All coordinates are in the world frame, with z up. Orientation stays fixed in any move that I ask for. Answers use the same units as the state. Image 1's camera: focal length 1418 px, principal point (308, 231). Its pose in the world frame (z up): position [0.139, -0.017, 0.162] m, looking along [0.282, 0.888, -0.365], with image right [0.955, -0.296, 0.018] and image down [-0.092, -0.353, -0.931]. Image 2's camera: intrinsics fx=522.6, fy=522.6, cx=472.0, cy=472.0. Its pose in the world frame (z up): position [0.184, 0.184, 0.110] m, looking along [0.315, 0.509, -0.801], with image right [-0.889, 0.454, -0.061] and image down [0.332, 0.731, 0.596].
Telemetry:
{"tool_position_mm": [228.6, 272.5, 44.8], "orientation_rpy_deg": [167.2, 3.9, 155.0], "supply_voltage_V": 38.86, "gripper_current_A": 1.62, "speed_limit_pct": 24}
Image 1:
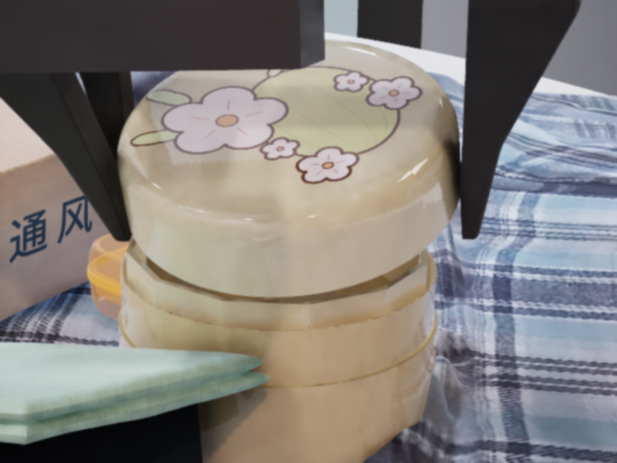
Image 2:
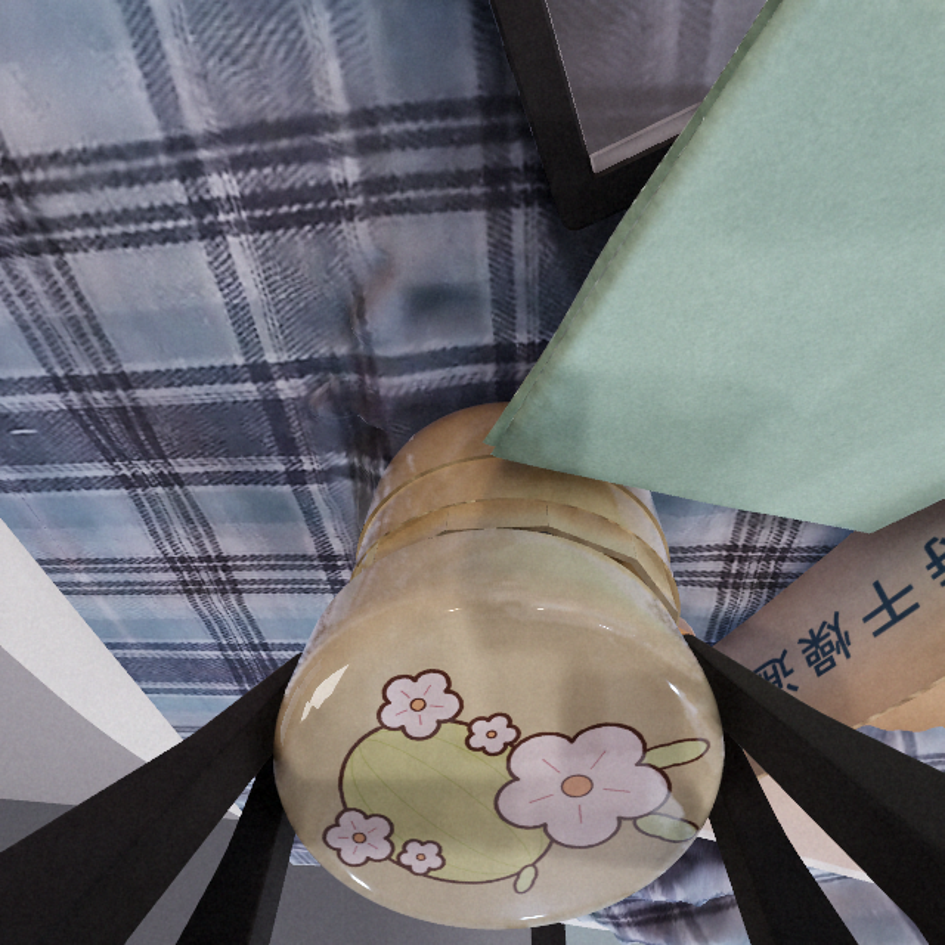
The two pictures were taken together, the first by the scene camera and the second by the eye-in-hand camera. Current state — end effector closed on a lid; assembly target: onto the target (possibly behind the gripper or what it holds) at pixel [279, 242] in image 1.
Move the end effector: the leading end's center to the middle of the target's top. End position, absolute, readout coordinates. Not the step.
[225.6, 272.9, 32.1]
